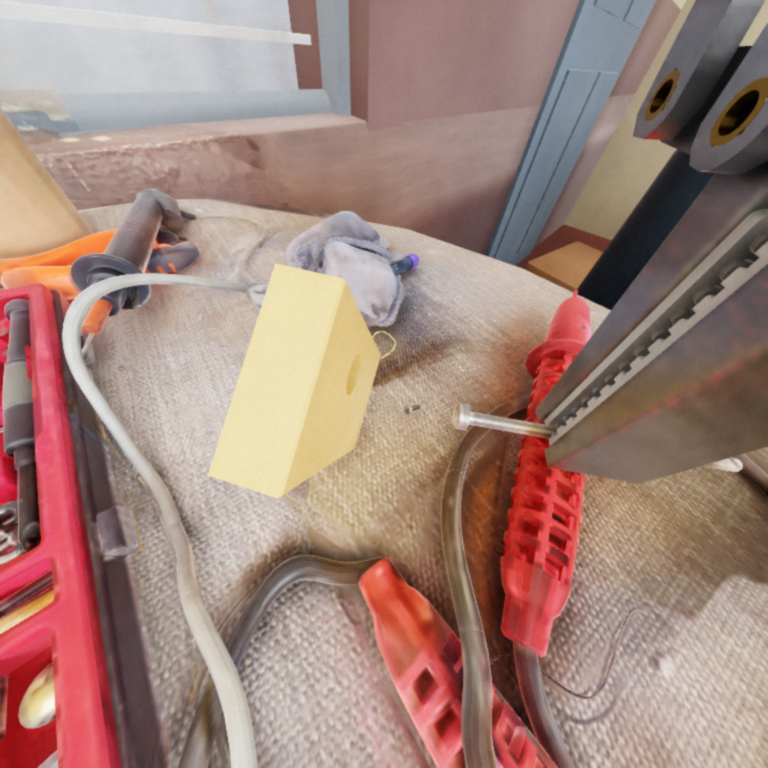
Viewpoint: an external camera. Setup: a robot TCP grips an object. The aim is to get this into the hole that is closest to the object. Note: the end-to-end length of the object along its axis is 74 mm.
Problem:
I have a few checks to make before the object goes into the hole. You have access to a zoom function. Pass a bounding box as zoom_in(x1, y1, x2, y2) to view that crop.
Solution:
zoom_in(280, 230, 620, 570)
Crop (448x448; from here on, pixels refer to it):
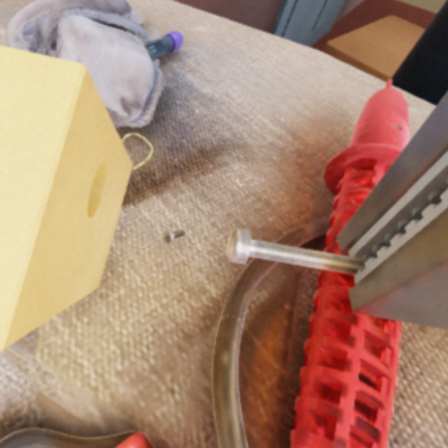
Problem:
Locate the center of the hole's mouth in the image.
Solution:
(97, 190)
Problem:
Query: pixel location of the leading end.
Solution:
(229, 244)
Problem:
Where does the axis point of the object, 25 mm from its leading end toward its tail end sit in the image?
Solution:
(351, 265)
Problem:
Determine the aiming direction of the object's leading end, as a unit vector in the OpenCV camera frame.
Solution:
[-0.98, -0.17, 0.06]
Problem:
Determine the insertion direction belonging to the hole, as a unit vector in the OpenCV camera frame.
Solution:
[-0.96, -0.25, 0.12]
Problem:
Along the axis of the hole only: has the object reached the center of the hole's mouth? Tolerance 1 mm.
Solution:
no
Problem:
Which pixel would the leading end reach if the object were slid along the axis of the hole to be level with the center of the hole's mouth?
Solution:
(90, 206)
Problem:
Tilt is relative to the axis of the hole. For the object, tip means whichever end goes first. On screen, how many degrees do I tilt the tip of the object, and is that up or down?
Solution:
5.0°, up
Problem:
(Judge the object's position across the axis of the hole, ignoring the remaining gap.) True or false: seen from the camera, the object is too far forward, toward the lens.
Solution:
True
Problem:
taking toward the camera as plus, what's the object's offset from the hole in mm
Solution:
+3 mm
